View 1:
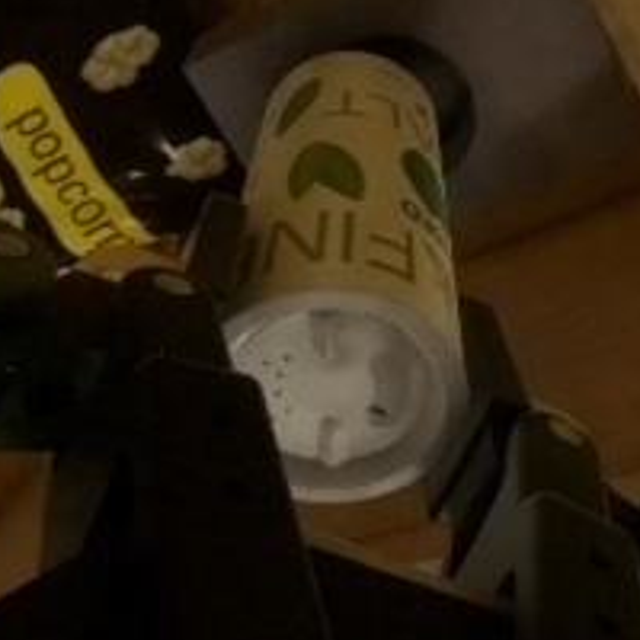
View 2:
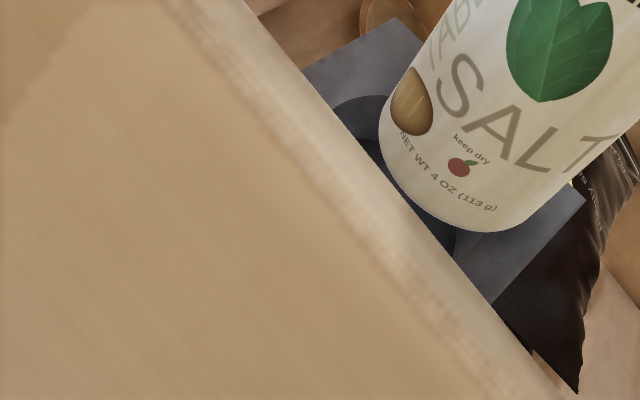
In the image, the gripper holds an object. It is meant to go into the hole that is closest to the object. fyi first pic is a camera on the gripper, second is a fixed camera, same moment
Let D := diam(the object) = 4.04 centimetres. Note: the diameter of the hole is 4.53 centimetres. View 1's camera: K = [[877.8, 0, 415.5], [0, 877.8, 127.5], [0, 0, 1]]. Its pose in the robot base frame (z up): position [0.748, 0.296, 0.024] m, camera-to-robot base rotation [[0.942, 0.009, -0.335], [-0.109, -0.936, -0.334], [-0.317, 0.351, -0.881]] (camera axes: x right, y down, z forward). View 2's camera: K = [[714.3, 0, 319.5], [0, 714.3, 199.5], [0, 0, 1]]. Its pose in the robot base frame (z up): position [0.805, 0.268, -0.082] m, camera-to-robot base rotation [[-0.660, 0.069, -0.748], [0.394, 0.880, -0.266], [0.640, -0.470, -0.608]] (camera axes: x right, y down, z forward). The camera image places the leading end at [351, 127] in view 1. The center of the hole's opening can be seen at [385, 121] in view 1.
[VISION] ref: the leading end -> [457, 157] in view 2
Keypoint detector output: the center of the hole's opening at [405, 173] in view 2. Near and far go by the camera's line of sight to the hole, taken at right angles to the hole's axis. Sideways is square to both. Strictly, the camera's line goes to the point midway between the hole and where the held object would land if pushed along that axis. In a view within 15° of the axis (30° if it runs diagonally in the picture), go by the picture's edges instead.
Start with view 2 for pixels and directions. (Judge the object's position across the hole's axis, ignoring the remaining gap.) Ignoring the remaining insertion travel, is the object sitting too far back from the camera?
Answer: Yes.
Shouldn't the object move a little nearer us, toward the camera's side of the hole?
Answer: Yes
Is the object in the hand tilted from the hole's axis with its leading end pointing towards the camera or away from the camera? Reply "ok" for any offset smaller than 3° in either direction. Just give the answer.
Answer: ok
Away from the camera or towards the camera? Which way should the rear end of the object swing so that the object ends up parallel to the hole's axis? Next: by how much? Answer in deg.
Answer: Towards, 1°
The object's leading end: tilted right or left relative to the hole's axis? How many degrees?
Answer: 0°
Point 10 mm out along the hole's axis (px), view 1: [386, 139]
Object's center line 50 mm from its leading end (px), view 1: [341, 245]
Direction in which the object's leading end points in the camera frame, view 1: [-0.03, -0.44, 0.90]
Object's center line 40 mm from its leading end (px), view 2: [565, 31]
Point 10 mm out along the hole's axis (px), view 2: [424, 148]
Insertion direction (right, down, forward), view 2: [-0.32, 0.50, 0.80]
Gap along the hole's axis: 0.009 m
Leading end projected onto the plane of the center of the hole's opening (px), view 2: [438, 178]
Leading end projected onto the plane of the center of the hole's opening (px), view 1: [352, 112]
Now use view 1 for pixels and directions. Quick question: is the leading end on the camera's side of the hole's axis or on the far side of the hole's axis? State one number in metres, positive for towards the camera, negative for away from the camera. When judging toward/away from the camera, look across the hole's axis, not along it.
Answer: 0.003
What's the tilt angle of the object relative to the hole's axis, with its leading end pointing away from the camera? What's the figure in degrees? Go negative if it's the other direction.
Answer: -1
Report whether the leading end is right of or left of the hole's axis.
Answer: Left
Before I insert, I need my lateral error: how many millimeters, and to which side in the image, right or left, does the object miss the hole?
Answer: 8 mm, left
